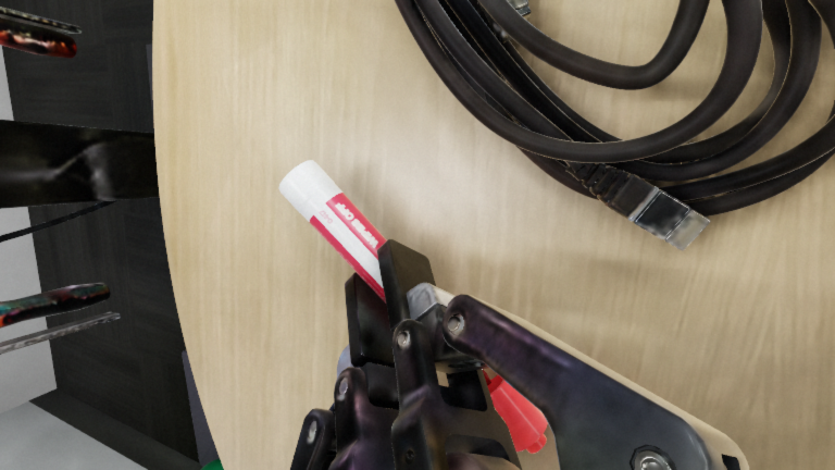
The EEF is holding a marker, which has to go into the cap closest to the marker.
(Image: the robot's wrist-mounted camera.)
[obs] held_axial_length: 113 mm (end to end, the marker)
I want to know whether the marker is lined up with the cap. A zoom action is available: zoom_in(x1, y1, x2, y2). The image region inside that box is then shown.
zoom_in(440, 340, 550, 450)
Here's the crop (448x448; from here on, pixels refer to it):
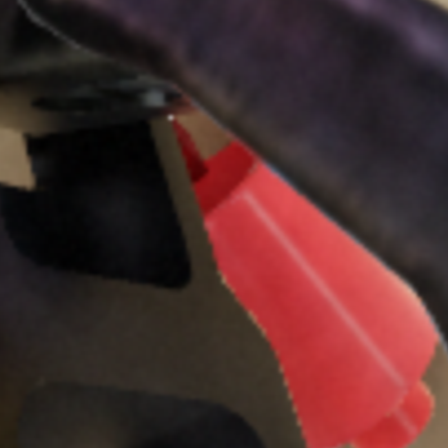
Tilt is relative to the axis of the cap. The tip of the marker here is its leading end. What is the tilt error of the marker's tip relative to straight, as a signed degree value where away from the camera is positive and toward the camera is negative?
+9°
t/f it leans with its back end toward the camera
true
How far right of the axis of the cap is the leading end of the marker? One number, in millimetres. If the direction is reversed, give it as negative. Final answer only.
0.1
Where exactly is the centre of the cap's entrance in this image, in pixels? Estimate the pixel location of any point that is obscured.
(207, 187)
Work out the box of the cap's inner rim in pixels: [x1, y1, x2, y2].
[154, 139, 262, 237]
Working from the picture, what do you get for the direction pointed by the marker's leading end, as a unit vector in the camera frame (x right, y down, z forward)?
[0.68, 0.73, 0.02]
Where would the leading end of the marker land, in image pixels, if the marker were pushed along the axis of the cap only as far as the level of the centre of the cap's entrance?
(213, 192)
